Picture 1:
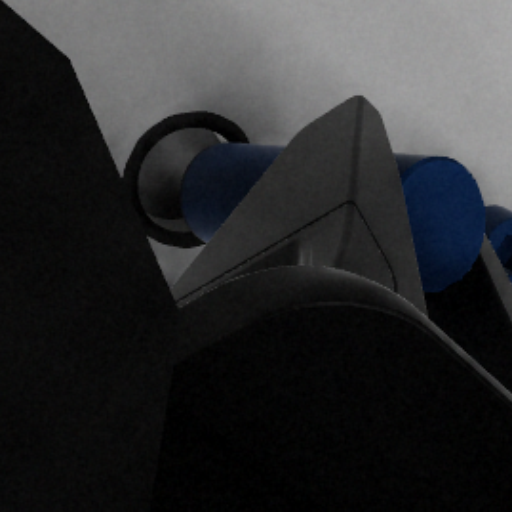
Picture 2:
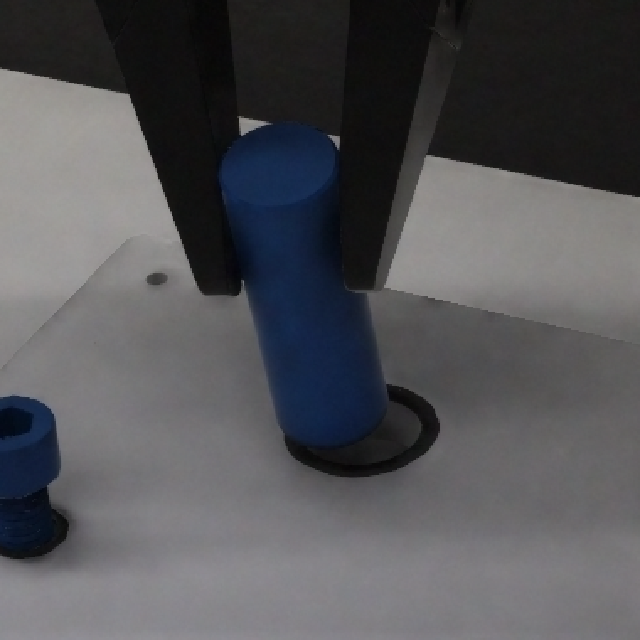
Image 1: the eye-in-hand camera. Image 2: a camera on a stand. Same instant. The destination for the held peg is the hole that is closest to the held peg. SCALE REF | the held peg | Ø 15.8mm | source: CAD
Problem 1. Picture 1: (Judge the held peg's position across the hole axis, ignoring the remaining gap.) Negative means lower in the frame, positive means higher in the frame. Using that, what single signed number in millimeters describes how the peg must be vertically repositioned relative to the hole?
+1.2 mm
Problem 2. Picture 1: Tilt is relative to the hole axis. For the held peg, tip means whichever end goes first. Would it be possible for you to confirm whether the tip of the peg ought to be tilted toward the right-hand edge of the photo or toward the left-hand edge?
It ought to be tilted toward the right-hand edge.
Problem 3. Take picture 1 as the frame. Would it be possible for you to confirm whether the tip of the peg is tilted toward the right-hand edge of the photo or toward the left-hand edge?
It is tilted toward the left-hand edge.
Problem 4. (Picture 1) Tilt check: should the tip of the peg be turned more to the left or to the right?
right
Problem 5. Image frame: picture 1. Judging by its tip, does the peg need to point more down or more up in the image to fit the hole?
up
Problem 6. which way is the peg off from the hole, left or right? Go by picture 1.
right
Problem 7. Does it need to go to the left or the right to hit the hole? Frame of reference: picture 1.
left
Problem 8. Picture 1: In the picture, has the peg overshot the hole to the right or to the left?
It has overshot to the right.
